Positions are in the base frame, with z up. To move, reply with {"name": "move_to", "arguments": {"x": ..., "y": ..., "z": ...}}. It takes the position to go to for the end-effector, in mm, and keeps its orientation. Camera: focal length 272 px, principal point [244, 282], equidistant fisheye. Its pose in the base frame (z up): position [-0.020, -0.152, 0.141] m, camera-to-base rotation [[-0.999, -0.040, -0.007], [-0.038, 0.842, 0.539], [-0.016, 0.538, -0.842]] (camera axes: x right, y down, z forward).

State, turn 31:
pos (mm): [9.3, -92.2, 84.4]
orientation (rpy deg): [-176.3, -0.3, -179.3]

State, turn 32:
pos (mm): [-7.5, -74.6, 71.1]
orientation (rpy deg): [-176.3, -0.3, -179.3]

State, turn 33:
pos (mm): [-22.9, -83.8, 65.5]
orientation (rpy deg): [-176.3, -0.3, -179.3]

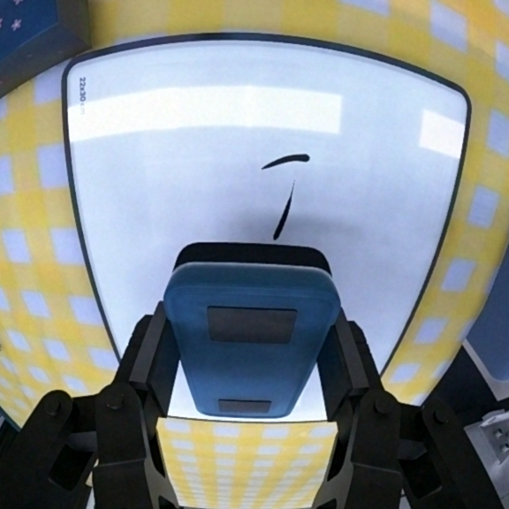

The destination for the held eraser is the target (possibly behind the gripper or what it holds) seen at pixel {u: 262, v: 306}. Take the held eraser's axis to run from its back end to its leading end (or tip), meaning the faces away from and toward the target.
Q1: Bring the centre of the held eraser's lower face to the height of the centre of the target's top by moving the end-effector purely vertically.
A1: {"name": "move_to", "arguments": {"x": -22.9, "y": -83.8, "z": 25.0}}

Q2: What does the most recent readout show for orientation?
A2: [-176.3, -0.3, -179.3]

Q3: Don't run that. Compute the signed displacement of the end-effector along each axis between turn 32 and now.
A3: [-15.4, -9.2, -5.6]
